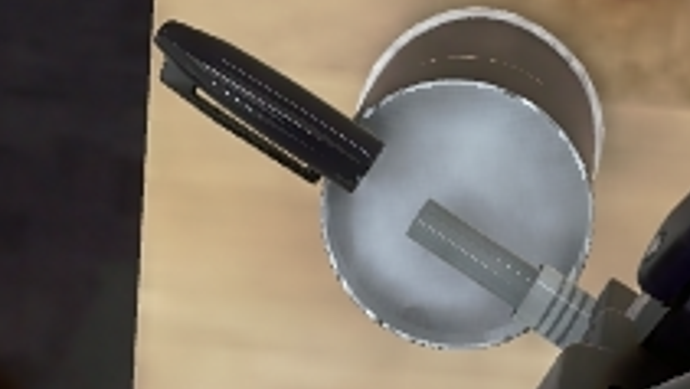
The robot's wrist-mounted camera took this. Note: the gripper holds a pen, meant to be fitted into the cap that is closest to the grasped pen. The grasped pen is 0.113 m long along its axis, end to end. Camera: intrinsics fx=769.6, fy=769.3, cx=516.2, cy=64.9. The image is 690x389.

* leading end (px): (418, 216)
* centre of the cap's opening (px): (369, 168)
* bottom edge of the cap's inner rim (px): (354, 189)
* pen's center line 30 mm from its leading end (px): (542, 299)
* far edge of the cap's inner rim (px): (369, 169)
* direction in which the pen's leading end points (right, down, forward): [-0.84, -0.54, 0.09]
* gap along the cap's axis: 13.8 mm
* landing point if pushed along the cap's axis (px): (361, 178)
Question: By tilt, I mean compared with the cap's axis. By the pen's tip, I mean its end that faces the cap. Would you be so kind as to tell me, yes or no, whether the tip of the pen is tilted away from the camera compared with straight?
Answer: Yes
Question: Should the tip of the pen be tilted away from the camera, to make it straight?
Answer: No
